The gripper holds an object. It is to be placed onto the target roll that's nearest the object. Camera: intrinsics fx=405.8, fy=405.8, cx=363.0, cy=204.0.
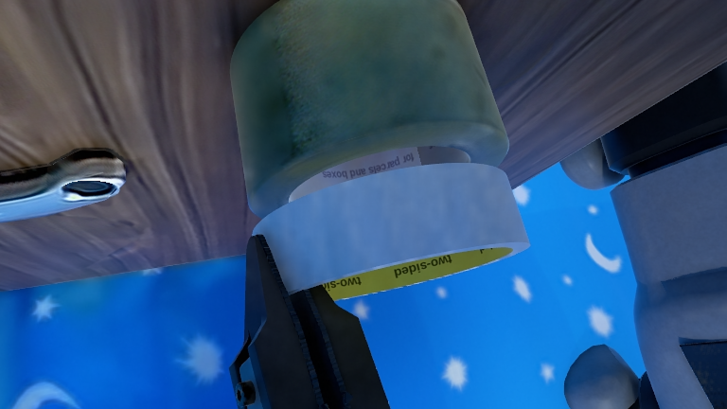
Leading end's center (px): (380, 216)
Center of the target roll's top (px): (380, 189)
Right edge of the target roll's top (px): (506, 159)
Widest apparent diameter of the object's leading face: 261 px
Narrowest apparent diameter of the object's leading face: 66 px
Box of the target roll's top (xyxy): [249, 124, 508, 228]
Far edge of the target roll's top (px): (386, 218)
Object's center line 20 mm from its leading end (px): (393, 268)
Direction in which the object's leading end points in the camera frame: [-0.21, -0.94, 0.28]
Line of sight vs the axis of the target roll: 72°
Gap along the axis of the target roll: 19 mm
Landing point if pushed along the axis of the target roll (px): (369, 171)
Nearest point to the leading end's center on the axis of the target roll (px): (389, 229)
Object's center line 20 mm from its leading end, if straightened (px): (393, 268)
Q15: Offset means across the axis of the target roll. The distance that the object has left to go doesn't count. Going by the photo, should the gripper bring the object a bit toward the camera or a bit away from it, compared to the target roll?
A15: A bit away from the camera, 26 mm.
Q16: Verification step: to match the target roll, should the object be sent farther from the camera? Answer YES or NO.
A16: YES
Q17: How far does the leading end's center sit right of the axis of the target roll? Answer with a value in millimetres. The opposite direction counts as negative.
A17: -2
